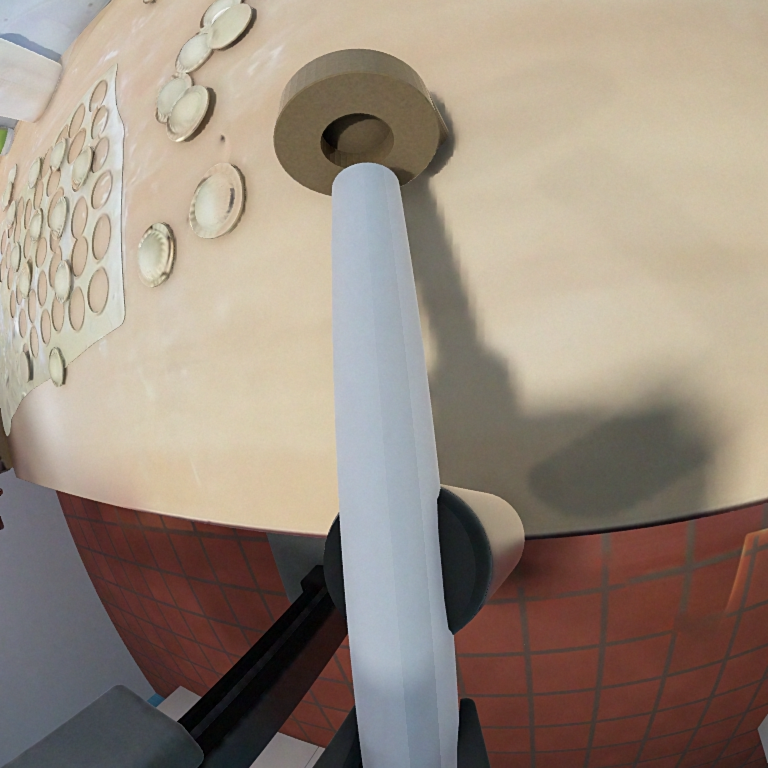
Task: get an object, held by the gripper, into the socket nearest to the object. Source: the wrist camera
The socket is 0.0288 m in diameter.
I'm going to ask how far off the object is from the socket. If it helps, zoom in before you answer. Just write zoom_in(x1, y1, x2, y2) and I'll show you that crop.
zoom_in(170, 30, 530, 390)
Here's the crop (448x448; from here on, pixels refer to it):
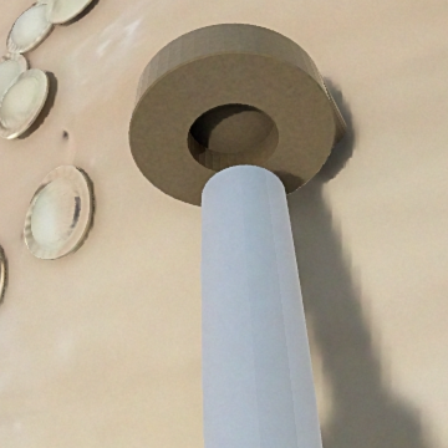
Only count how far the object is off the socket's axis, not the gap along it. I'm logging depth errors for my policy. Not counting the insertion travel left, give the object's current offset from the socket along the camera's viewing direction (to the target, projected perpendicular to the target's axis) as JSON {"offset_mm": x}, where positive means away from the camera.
{"offset_mm": 4.2}
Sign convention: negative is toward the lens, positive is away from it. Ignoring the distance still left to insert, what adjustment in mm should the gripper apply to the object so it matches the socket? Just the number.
-4.2
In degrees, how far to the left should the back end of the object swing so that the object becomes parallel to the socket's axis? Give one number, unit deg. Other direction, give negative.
-1
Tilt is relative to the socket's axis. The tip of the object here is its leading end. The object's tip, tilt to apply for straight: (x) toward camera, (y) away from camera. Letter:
x
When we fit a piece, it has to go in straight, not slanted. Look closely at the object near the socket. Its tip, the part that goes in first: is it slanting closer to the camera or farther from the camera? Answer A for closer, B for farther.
B
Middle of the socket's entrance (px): (233, 140)
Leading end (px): (243, 196)
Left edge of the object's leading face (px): (201, 200)
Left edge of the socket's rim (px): (187, 145)
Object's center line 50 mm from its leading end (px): (254, 335)
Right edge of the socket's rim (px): (279, 136)
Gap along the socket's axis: 23.6 mm
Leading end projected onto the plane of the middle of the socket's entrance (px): (238, 149)
